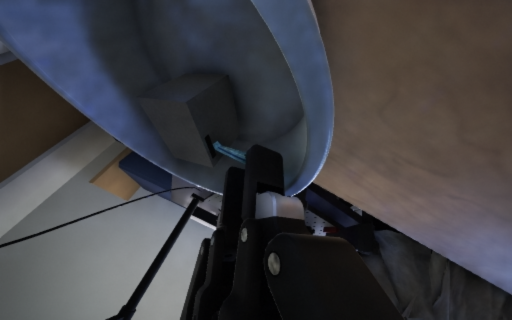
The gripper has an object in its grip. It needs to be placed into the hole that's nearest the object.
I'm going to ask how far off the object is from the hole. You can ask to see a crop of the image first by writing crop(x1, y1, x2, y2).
crop(170, 100, 270, 200)
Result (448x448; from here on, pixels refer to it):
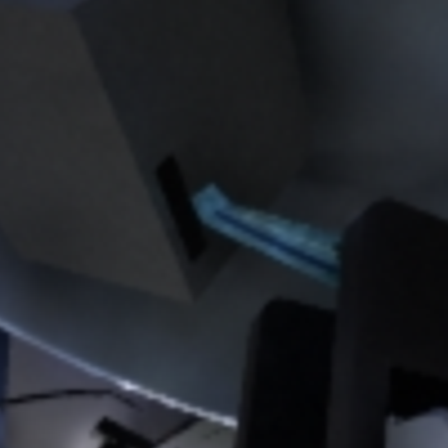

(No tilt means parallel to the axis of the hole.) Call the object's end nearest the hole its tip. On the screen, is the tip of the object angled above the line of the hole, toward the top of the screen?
Yes

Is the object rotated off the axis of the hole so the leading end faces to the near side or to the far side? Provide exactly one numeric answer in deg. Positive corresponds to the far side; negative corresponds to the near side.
-0.6

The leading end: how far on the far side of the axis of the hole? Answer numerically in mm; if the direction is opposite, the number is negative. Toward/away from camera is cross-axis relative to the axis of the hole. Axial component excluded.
-1

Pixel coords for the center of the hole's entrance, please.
(182, 211)

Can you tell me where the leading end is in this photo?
(194, 201)

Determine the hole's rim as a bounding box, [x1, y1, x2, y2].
[153, 151, 207, 265]

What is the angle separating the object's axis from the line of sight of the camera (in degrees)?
55.7

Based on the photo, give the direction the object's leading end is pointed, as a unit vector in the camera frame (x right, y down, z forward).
[-0.88, -0.37, 0.30]

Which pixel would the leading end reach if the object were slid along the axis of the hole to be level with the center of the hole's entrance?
(180, 198)

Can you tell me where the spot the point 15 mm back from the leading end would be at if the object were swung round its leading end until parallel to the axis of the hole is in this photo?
(274, 218)
